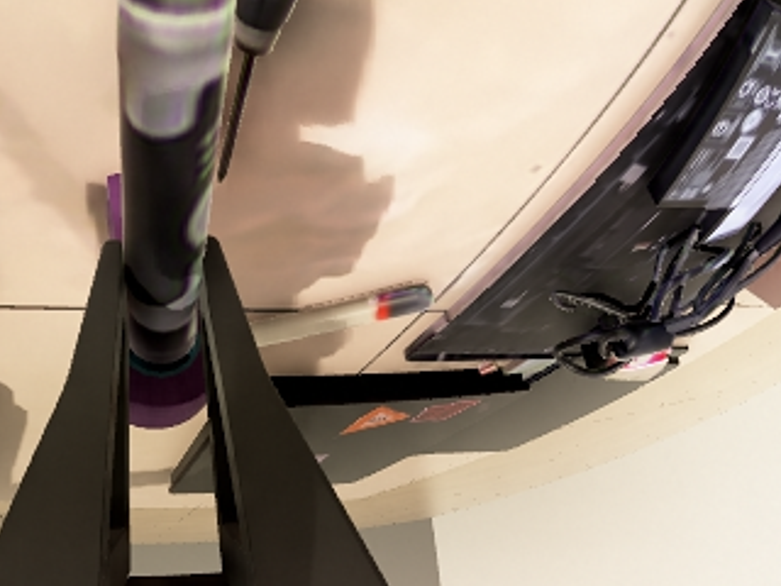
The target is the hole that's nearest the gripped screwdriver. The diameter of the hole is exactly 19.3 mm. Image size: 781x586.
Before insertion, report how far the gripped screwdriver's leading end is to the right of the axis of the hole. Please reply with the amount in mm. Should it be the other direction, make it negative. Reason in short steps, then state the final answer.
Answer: Leading end at (161, 333), hole at (159, 338)
Gap along the axis ≈ 3.1 mm
Pushed straight in, it lands at (160, 338)
Its miss has a component of 0.7 px to the right
Scale that way ≈ 3.76 px/mm
Offset = 0.7 / 3.76 = 0.2 mm
=> 0.2
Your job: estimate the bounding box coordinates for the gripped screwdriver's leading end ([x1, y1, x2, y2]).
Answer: [125, 302, 196, 365]
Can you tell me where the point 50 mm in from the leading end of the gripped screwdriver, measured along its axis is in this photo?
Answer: (165, 214)
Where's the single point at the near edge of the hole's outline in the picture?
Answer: (152, 371)
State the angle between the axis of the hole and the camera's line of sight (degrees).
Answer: 25 deg
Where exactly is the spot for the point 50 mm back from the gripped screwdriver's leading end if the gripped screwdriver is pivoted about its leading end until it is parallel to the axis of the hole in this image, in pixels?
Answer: (184, 216)
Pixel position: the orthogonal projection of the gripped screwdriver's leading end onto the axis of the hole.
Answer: (160, 333)
